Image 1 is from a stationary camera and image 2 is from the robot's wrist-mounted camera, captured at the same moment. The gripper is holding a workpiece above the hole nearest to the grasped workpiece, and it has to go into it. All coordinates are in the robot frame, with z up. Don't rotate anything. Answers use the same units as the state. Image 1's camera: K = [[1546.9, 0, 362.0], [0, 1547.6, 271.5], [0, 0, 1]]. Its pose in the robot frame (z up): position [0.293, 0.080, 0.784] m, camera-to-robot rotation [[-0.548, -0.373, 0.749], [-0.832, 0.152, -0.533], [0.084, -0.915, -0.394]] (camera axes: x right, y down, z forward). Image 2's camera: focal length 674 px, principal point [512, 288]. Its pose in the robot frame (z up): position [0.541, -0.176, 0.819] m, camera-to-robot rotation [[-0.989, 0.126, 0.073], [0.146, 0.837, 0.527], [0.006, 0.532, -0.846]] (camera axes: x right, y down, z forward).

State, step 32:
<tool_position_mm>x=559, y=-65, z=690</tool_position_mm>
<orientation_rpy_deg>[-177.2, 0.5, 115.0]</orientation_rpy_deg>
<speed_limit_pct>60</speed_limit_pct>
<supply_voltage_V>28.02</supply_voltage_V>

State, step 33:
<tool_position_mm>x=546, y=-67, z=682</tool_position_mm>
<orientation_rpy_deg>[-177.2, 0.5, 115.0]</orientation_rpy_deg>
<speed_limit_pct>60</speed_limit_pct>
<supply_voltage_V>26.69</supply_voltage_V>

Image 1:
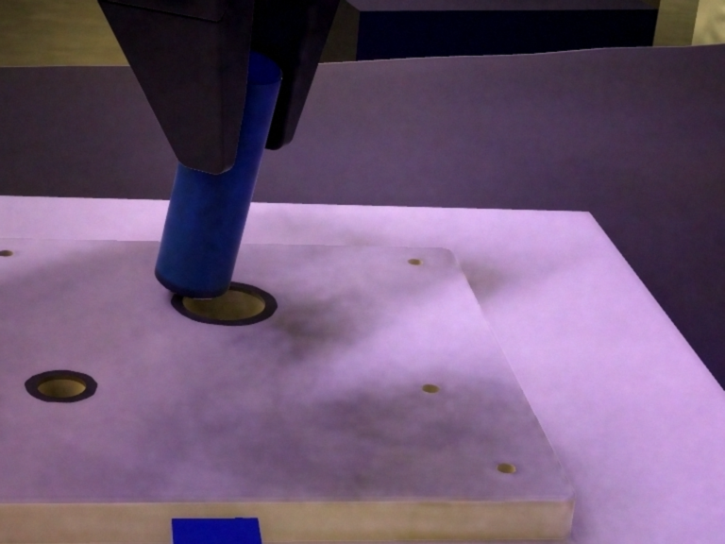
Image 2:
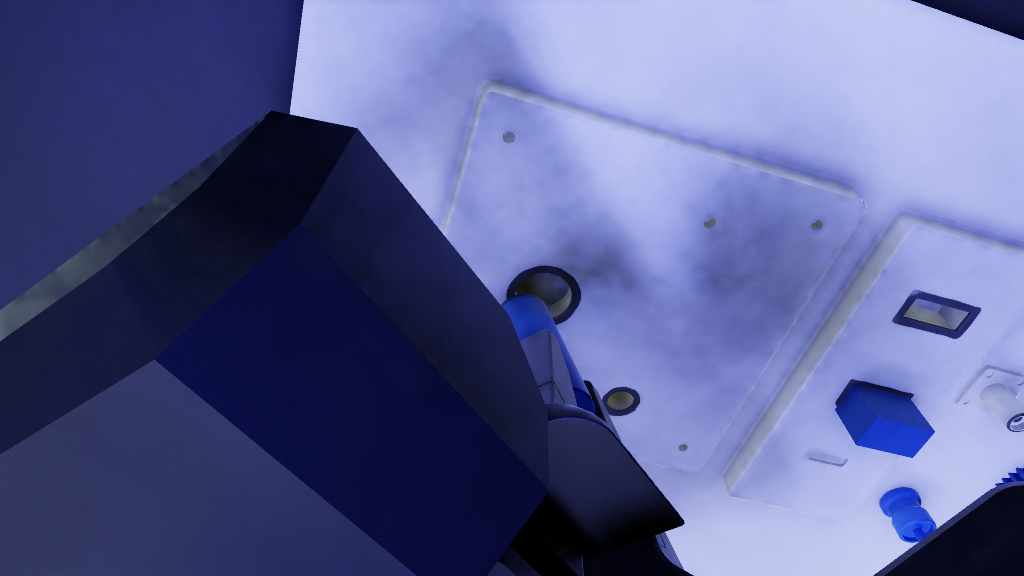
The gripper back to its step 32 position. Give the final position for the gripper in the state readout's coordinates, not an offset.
x=559, y=-65, z=690

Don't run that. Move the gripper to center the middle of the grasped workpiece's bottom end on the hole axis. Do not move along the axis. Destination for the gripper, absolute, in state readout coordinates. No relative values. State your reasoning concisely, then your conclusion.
Now at x=546, y=-67, z=682
Move by x=-7, y=-4, z=0
x: 546 - 7 = 539
y: -67 - 4 = -71
z: 682 + 0 = 682
Answer: x=539, y=-71, z=682
